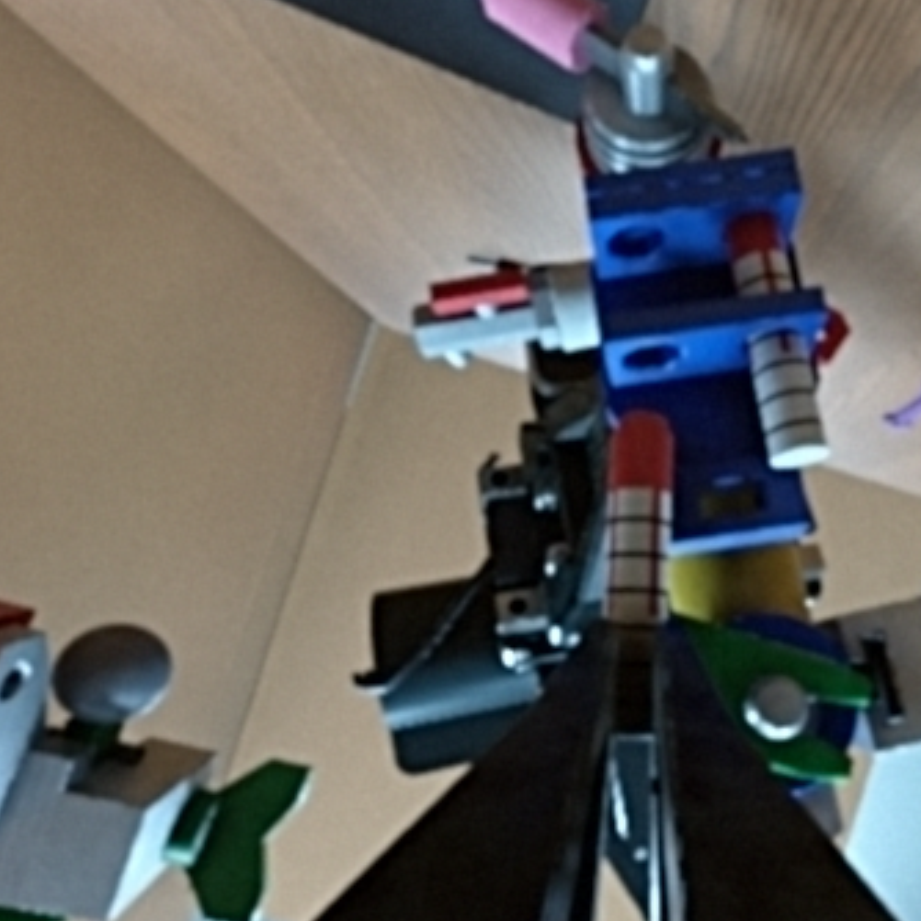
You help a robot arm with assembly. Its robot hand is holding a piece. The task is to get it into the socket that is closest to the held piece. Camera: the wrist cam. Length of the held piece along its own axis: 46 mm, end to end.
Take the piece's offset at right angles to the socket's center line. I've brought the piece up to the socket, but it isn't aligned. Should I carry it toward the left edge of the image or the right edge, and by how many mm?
The right edge, 3.1 mm
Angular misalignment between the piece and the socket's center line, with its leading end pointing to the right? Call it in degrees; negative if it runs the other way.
10
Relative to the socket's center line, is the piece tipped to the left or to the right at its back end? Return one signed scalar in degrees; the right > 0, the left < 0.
-10
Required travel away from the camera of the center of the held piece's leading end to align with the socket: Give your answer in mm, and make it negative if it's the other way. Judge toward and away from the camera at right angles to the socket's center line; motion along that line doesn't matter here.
6.3
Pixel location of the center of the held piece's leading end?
(642, 418)
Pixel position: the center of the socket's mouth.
(653, 358)
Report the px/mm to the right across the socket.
6.1
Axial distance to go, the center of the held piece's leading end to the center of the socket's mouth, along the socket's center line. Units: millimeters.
12.1 mm
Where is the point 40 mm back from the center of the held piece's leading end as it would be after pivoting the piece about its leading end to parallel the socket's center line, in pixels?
(684, 687)
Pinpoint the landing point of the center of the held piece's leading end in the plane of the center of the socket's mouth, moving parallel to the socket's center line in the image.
(631, 345)
